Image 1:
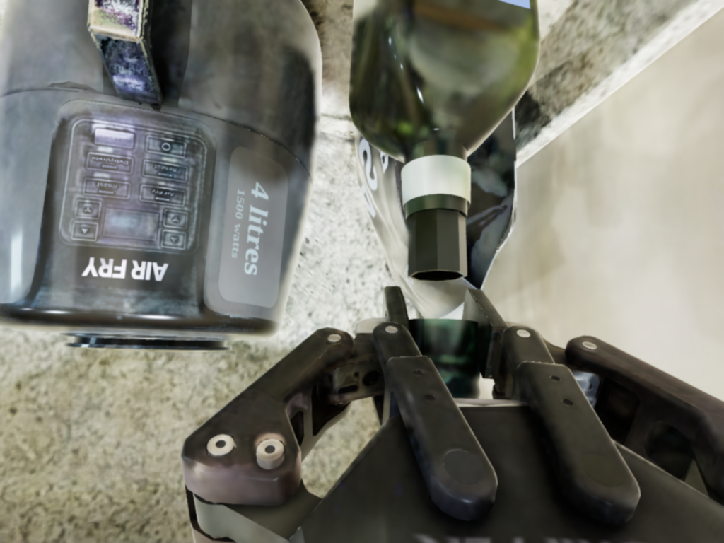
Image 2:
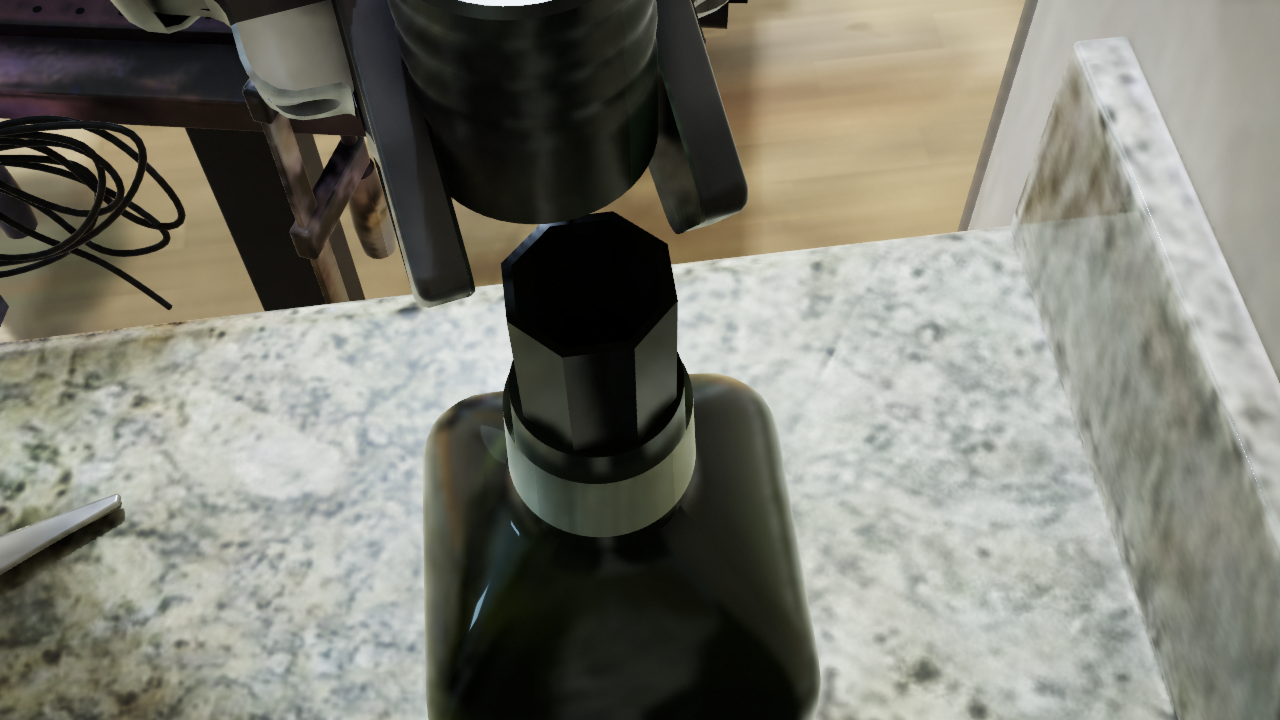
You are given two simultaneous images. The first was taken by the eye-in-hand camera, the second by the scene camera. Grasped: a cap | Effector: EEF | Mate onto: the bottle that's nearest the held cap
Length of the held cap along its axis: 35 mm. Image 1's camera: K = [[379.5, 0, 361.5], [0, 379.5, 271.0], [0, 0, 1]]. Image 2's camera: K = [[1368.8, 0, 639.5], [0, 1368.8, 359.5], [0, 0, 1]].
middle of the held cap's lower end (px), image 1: (438,322)
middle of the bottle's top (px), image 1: (437,276)
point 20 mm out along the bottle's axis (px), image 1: (437,321)
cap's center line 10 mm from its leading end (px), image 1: (438,347)
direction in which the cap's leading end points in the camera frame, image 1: [0.03, -0.98, 0.21]
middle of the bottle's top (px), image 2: (588,281)
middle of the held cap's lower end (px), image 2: (539,129)
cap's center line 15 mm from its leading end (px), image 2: (529,46)
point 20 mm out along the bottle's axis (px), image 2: (580,191)
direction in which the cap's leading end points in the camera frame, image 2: [0.02, 0.52, 0.85]
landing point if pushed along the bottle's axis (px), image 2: (551,228)
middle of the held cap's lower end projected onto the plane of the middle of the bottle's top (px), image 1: (437,270)
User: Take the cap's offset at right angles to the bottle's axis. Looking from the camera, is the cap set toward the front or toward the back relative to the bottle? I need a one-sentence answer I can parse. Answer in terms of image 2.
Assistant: It is set toward the back.
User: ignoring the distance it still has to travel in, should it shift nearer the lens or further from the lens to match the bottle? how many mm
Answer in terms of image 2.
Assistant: nearer the lens, 9.9 mm
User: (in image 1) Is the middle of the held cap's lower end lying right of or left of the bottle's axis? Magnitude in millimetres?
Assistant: 0.2 mm right
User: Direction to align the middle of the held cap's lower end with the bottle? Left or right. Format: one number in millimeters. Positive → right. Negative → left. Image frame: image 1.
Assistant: -0.2
